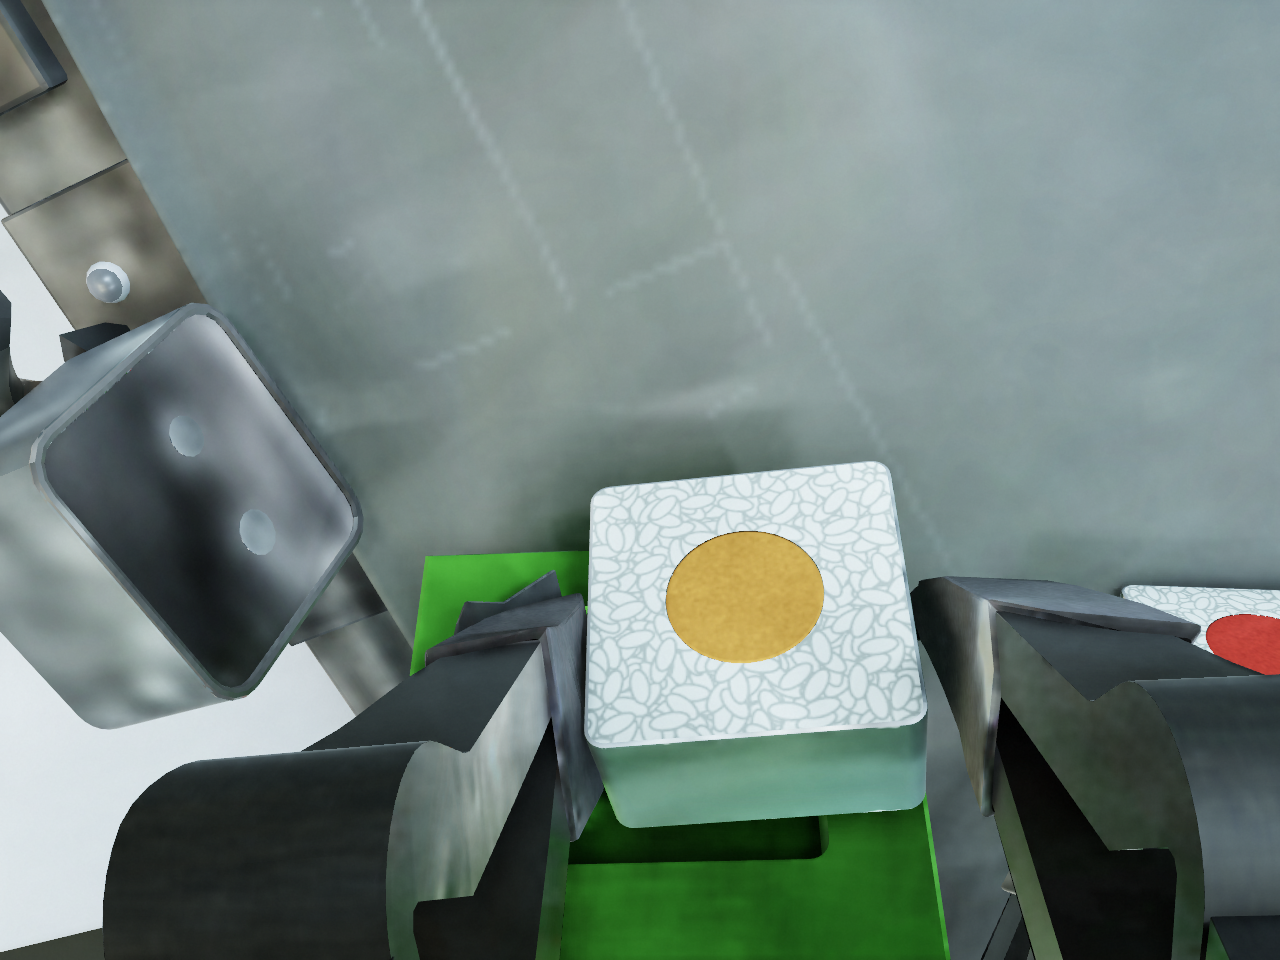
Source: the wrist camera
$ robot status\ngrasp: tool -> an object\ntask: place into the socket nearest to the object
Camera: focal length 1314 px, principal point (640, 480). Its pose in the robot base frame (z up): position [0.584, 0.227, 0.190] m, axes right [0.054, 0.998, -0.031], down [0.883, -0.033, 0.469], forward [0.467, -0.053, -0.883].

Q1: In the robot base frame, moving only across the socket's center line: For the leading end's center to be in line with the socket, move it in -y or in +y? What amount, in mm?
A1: -y, 11.8 mm

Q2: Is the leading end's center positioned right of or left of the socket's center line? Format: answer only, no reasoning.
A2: right

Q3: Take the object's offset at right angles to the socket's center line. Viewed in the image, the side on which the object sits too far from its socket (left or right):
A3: Right

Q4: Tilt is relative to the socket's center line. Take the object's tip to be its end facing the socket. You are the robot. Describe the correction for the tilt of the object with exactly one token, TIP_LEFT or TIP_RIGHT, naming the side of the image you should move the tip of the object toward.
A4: TIP_LEFT

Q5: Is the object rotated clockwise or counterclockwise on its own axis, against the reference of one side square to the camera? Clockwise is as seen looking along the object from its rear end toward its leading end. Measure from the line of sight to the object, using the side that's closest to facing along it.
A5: clockwise

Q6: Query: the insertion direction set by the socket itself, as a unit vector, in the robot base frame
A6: [0.93, 0.00, -0.38]

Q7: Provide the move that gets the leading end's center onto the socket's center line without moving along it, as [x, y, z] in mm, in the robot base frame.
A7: [1.0, -11.8, 2.5]

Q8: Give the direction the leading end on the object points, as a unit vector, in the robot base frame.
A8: [0.92, 0.09, -0.38]

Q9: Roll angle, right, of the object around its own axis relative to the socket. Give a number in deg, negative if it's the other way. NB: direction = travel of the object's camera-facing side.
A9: 0

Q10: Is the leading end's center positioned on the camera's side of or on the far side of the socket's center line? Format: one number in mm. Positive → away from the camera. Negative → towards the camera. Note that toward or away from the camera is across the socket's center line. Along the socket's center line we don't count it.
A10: 2.7

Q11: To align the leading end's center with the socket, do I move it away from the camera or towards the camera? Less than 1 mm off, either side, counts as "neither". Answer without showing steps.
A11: towards
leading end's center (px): (760, 686)
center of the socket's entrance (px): (669, 723)
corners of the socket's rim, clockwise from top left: (531, 608), (806, 599), (831, 858), (514, 865)
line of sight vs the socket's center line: 29°
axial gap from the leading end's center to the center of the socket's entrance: 4.2 mm
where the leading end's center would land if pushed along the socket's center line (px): (760, 703)
